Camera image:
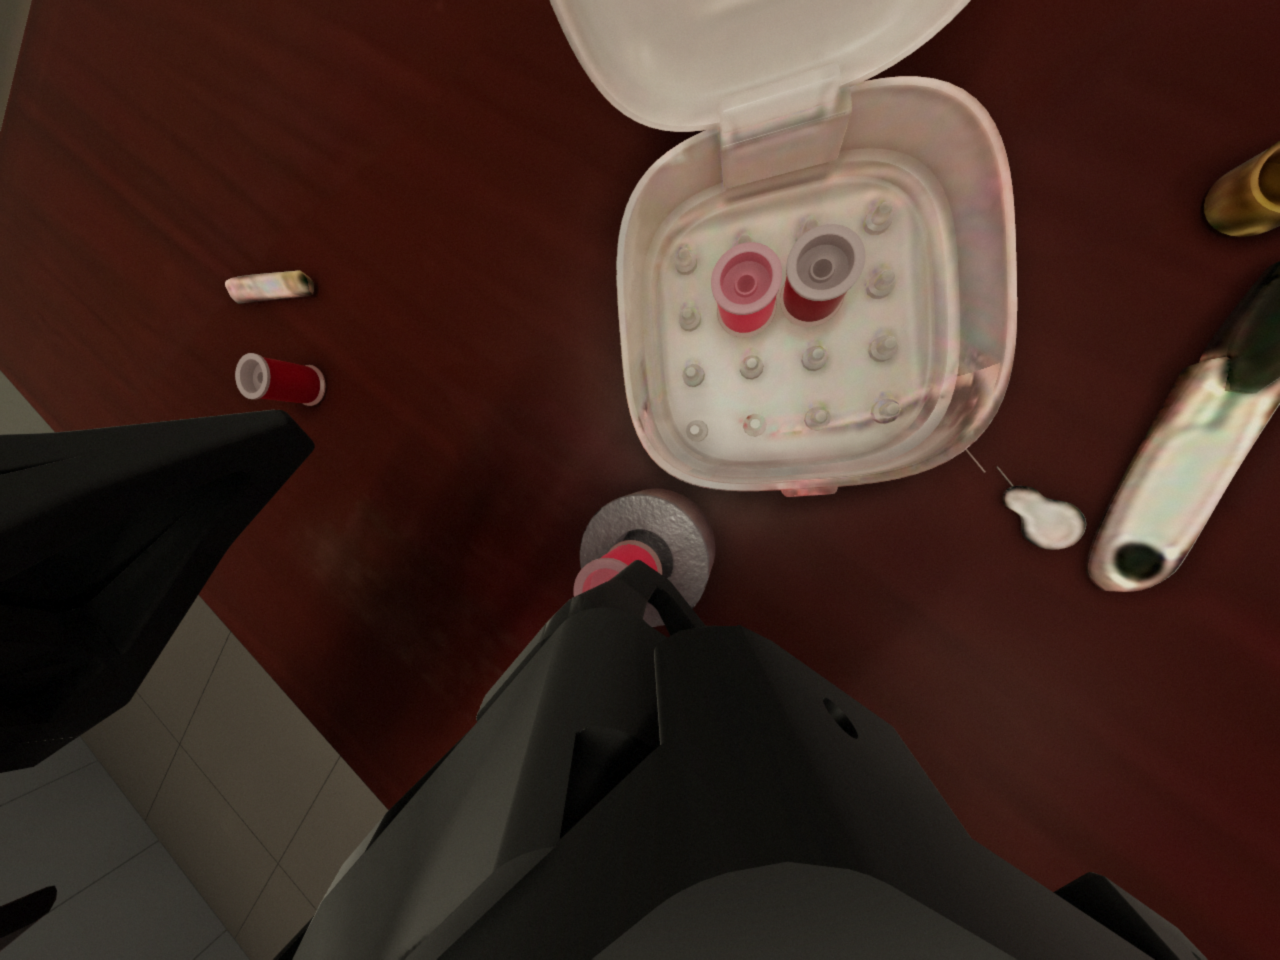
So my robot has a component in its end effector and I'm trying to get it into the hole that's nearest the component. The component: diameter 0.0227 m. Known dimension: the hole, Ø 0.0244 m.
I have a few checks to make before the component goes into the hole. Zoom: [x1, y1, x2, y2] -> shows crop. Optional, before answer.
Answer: [570, 500, 690, 620]
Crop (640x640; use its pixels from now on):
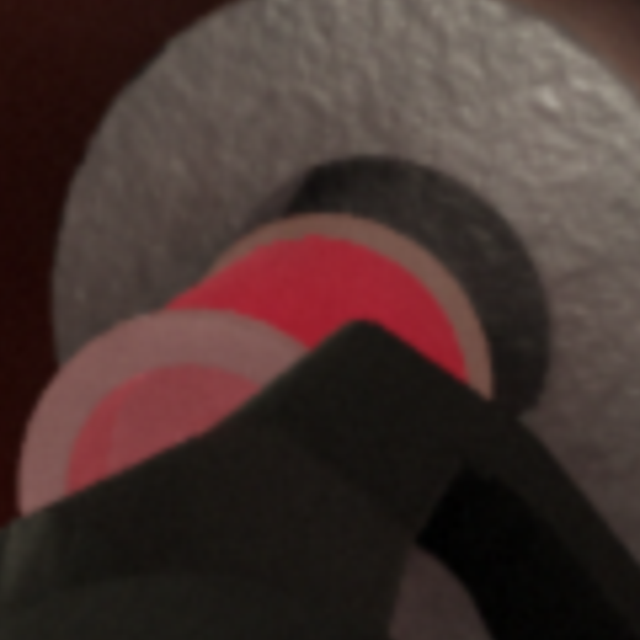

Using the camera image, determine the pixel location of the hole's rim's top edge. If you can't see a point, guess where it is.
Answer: (379, 155)

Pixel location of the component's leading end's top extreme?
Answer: (335, 210)

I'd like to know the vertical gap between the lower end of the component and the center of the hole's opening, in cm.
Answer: 0.16

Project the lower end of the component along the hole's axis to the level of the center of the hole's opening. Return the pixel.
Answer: (342, 364)

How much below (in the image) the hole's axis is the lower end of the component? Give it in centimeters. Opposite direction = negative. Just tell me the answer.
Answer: 0.29

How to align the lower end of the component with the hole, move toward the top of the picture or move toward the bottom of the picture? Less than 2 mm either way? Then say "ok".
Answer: up
